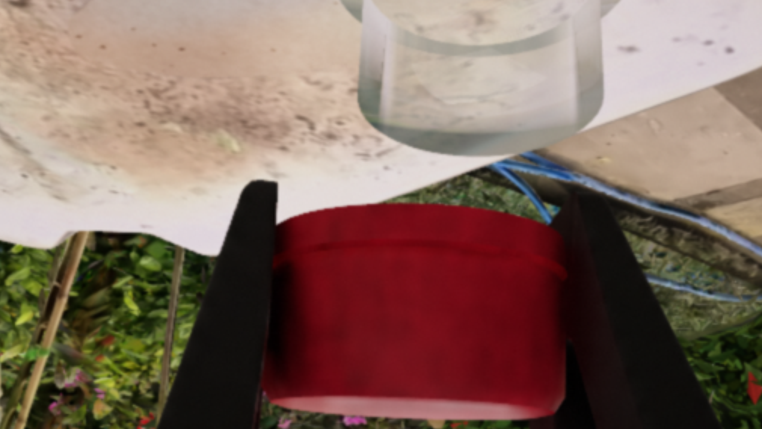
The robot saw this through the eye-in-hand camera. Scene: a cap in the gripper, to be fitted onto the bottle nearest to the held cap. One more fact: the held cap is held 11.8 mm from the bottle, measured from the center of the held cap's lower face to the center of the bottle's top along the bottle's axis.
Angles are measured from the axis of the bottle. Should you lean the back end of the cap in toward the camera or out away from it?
toward

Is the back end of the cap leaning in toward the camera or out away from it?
away

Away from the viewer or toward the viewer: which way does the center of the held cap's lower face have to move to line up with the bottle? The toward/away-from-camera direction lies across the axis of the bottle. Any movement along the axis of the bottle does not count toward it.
toward

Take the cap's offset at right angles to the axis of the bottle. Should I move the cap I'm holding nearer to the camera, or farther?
I should move it nearer.

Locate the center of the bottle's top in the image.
(479, 103)

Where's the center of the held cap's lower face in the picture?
(415, 243)

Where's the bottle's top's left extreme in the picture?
(356, 102)

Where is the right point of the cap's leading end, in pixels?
(564, 247)

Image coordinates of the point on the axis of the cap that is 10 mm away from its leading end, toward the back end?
(413, 335)

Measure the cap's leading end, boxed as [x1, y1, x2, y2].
[269, 202, 565, 274]

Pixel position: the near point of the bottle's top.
(484, 33)

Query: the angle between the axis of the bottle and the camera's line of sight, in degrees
61

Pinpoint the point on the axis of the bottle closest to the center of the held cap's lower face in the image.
(478, 209)

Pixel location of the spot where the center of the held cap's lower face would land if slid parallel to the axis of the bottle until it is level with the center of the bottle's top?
(419, 146)

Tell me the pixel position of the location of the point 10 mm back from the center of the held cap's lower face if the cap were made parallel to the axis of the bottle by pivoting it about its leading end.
(412, 332)
